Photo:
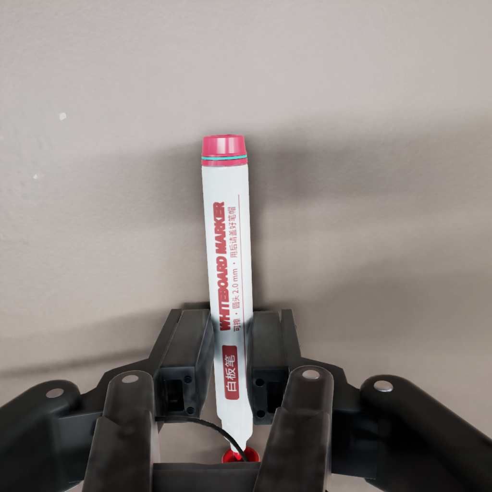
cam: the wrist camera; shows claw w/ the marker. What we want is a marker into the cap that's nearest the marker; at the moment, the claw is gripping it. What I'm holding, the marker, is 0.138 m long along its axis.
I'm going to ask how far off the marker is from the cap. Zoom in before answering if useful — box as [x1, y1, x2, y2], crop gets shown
[170, 372, 290, 492]
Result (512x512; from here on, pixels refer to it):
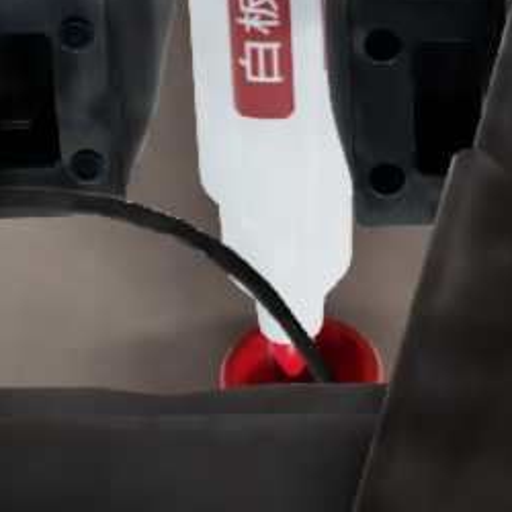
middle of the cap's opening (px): [301, 368]
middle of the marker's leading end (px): [293, 370]
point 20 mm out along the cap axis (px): [295, 201]
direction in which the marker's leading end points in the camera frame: [0.04, 0.96, 0.28]
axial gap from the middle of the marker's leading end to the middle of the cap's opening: 1.4 mm
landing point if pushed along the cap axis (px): [293, 381]
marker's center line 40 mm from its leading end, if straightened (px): [280, 23]
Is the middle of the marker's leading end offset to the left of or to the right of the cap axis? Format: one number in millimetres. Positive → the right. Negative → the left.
-0.8
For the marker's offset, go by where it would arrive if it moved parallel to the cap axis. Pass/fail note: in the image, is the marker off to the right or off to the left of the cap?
Off to the left
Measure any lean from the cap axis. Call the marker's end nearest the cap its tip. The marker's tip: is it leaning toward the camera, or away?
away
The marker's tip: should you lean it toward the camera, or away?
toward
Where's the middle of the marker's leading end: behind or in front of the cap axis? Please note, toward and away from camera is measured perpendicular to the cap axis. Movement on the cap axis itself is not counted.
in front
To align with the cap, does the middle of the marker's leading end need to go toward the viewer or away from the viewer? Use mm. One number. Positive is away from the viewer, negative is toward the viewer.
1.8
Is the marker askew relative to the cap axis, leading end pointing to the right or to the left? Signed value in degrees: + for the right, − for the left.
1
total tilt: 2°
